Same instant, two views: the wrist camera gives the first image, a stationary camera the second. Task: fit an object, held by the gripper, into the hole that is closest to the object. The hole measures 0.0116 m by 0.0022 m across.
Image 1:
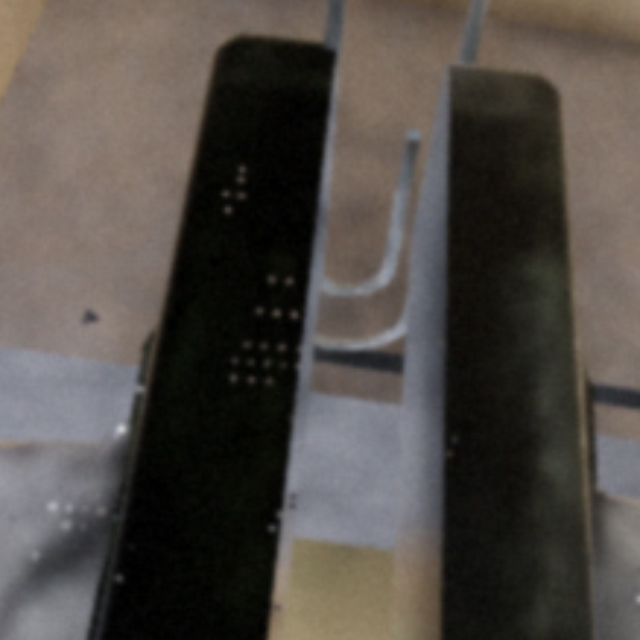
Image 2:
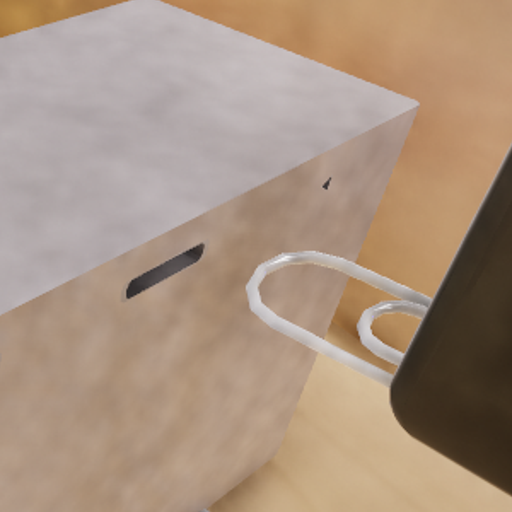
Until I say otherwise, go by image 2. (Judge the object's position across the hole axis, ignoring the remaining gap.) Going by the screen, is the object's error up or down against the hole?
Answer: The error is up on the screen.
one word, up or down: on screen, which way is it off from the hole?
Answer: up
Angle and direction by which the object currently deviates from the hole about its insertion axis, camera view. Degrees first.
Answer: 12° counterclockwise
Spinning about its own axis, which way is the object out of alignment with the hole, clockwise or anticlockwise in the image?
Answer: It's out anticlockwise.
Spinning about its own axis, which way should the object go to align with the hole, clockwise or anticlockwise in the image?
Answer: It should go clockwise.
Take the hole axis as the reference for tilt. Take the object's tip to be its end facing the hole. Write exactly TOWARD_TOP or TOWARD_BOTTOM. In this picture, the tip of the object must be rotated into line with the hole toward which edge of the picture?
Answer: TOWARD_TOP
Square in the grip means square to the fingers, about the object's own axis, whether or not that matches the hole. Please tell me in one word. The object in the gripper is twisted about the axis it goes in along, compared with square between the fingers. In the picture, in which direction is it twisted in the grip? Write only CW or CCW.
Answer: CCW
